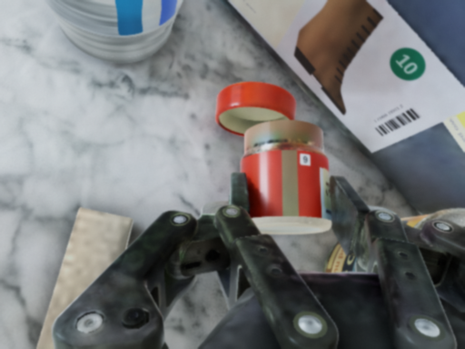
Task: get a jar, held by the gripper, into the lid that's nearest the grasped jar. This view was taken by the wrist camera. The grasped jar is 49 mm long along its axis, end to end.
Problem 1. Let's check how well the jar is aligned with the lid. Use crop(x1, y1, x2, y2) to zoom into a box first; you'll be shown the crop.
crop(200, 60, 410, 270)
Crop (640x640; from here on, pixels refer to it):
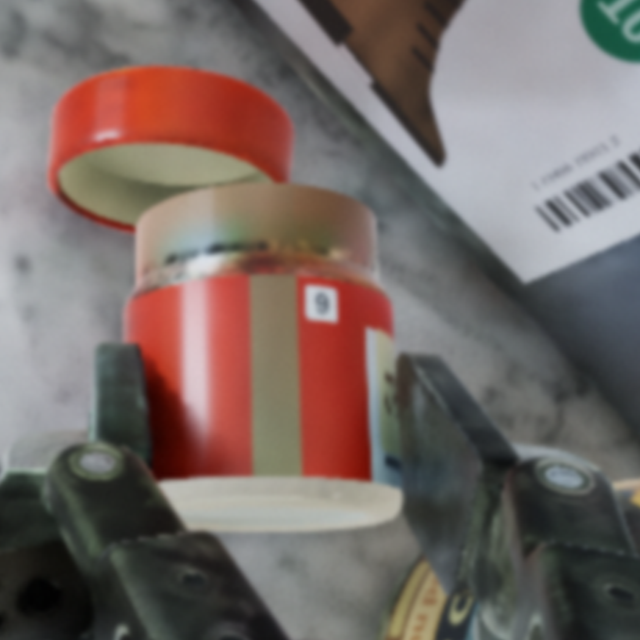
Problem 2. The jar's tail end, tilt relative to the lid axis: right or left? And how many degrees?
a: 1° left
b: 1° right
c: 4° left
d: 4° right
d
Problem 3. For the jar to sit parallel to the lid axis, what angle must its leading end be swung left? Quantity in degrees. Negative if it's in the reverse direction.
-4
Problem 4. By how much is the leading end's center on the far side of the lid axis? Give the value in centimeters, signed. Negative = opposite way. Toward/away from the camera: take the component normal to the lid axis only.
-0.6
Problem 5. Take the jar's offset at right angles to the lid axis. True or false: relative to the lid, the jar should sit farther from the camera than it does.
True
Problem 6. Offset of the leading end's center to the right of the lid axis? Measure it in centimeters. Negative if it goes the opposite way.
1.6
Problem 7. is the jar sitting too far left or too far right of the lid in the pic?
too far right
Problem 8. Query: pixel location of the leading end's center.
[254, 230]
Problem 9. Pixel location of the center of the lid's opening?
[166, 194]
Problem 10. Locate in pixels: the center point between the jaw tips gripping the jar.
[257, 393]
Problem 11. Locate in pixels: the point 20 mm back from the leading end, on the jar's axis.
[256, 343]
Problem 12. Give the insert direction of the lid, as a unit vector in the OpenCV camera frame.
[0.09, -0.96, 0.26]
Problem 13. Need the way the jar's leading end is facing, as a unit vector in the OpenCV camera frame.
[0.02, -0.97, 0.25]
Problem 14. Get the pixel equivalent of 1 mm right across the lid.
5.6
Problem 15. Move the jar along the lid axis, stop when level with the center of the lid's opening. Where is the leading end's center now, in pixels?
[256, 185]
